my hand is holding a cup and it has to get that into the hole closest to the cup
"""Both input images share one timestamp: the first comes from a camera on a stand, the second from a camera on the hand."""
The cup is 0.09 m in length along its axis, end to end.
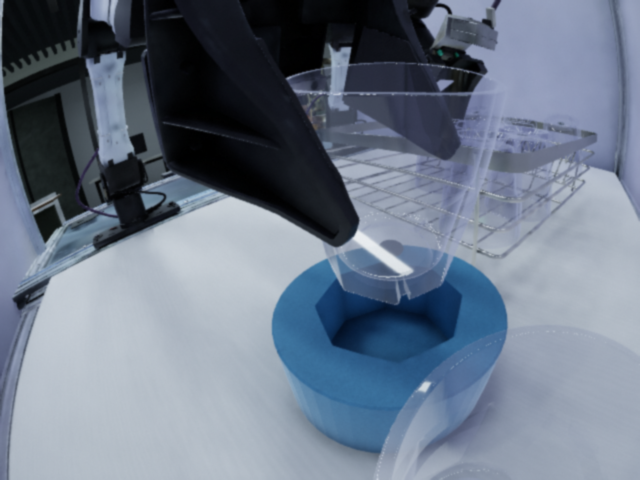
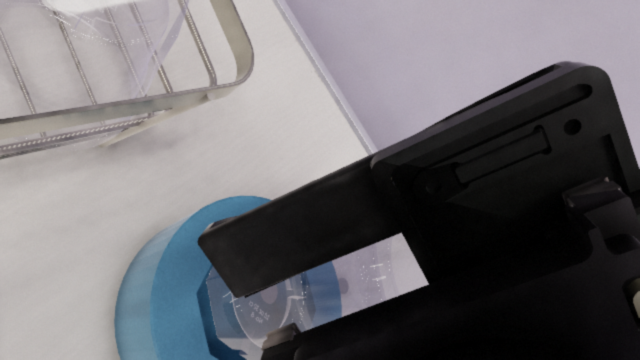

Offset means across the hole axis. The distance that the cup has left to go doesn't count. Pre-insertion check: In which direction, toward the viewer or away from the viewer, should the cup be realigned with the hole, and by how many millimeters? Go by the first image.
Toward the viewer, 16.1 mm
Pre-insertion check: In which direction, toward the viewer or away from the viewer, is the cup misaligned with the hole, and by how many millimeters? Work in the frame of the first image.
Away from the viewer, 16.1 mm
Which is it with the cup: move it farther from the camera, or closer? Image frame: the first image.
Move it closer to the camera, 16.1 mm.
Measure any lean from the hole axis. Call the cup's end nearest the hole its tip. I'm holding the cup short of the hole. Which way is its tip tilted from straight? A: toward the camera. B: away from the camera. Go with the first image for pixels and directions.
B
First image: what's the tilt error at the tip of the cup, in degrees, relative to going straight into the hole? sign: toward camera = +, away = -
-13°
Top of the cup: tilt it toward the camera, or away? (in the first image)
Away
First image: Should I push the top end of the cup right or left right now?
Left
